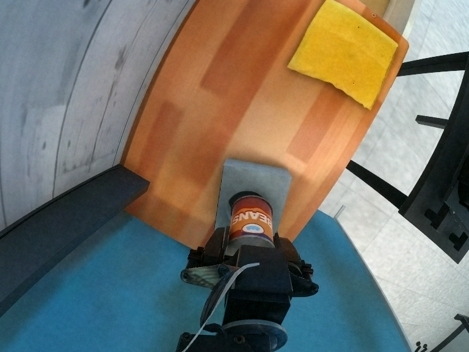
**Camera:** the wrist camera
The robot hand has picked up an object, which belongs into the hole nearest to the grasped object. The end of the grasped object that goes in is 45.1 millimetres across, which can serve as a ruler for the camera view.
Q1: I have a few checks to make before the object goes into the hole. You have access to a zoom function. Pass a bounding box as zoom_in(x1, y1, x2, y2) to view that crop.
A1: zoom_in(200, 150, 300, 250)
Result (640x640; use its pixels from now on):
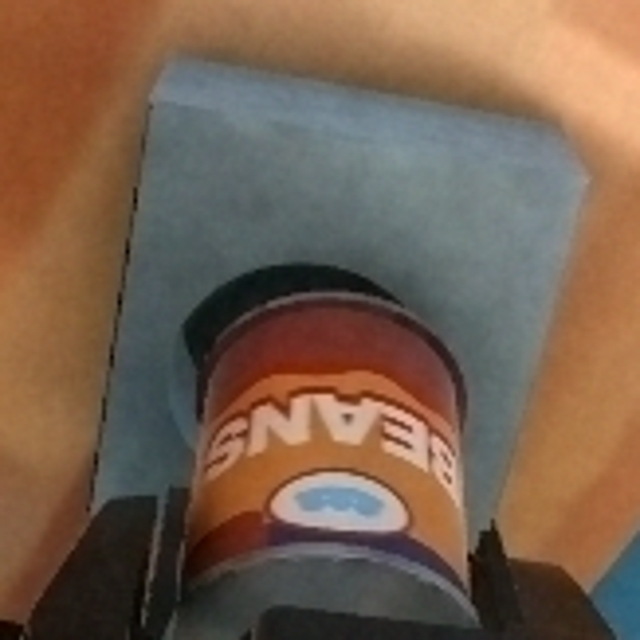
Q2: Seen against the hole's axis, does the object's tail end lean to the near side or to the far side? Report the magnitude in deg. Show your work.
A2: If it were straight, the object would be seen about 28° from end-on
It's seen about 39° from end-on
Its tail end leans 39 - 28 = 11° to the far side, so its leading end points to the near side
Answer: Far side, 11°
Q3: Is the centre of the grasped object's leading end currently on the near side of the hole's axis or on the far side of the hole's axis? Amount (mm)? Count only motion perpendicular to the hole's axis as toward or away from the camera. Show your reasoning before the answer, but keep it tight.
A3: Leading end at x=331, y=401, hole at x=301, y=386
Gap along the axis ≈ 4.9 mm
Pushed straight in, it lands at x=331, y=388
Its miss has a component of 0.4 px to the far side
Scale that way ≈ 5.19 px/mm
Offset = 0.4 / 5.19 = 0.1 mm
Answer: Far side, 0.1 mm
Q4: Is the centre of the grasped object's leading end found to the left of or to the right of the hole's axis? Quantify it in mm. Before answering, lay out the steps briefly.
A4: Leading end at x=331, y=401, hole at x=301, y=386
Gap along the axis ≈ 4.9 mm
Pushed straight in, it lands at x=331, y=388
Its miss has a component of 30.2 px right
Scale that way ≈ 5.89 px/mm
Offset = 30.2 / 5.89 = 5.1 mm
Answer: Right, 5.1 mm
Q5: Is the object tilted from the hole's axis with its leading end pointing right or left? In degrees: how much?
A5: Right, 1°
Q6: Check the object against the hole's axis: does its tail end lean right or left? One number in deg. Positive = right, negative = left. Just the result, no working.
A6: -1
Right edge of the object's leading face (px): x=466, y=405
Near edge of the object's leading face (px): x=334, y=291
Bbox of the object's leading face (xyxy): [196, 292, 466, 498]
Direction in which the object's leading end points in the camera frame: [0.09, -0.50, 0.86]
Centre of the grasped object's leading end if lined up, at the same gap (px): x=300, y=400
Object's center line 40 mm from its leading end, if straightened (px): x=329, y=531
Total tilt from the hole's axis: 12°
